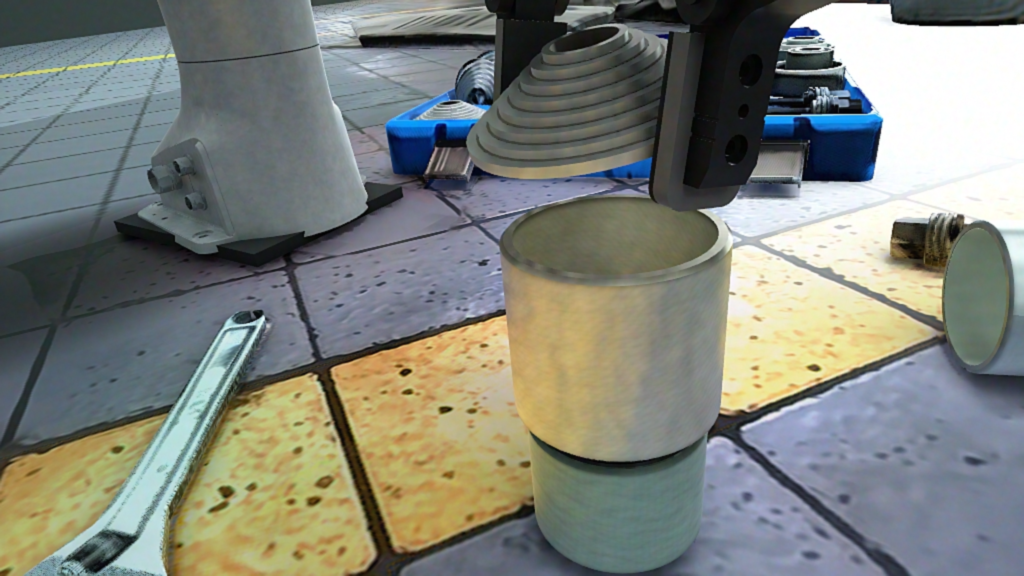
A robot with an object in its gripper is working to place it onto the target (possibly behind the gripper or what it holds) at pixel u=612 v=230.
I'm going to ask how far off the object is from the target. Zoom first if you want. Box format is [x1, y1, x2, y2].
[330, 0, 760, 430]
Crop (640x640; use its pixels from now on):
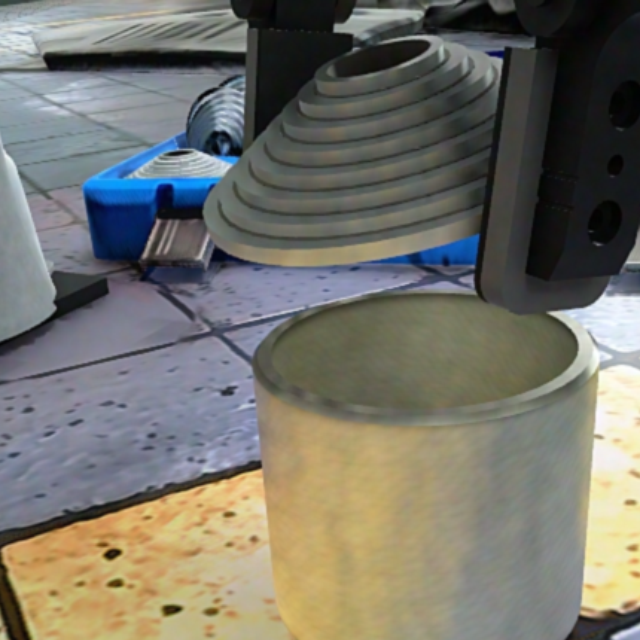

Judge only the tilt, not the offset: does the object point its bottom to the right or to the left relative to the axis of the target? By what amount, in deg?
10° right

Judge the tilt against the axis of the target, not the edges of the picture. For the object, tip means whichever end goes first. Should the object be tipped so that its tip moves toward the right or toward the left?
Its tip should move toward the left.

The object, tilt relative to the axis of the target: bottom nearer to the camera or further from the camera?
further

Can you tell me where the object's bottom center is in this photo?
(401, 172)

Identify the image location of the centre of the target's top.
(421, 343)

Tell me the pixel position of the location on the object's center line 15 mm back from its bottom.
(384, 92)

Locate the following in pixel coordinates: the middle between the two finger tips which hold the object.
(391, 257)

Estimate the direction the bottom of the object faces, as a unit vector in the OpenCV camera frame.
[0.27, 0.81, 0.53]

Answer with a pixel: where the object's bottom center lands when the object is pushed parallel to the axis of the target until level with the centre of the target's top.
(405, 346)

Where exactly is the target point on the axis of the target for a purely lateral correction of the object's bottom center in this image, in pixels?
(418, 169)

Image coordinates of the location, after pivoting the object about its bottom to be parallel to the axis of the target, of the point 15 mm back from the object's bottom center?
(399, 87)
